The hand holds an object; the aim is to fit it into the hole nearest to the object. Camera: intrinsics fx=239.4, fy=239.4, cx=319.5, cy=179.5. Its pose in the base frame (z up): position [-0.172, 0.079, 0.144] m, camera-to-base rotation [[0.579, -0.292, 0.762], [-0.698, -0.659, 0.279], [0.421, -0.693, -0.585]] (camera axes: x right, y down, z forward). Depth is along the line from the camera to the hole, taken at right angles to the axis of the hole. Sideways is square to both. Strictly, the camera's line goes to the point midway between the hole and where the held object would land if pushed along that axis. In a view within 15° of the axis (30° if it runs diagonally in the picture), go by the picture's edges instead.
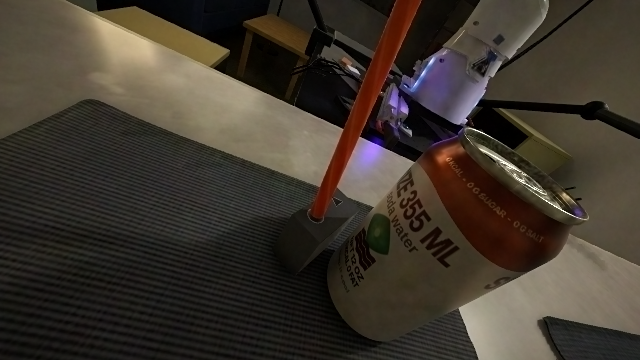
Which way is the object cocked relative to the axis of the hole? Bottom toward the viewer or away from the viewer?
toward
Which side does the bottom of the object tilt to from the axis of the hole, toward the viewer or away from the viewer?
toward
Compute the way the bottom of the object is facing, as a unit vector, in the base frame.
[-0.02, -0.16, -0.99]
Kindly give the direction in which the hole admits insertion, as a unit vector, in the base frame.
[0.00, 0.00, -1.00]
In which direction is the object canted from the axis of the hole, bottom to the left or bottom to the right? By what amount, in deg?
right, 8 degrees
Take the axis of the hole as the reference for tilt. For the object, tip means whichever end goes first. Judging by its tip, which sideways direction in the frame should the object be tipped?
Left
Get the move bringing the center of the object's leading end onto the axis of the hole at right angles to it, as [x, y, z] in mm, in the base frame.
[0.1, -0.1, 0.0]
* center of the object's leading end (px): (316, 213)
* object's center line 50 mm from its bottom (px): (348, 140)
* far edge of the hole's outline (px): (318, 211)
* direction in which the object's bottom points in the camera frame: [-0.32, 0.80, 0.52]
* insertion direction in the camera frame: [-0.42, 0.69, 0.59]
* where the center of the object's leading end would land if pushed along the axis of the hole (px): (315, 215)
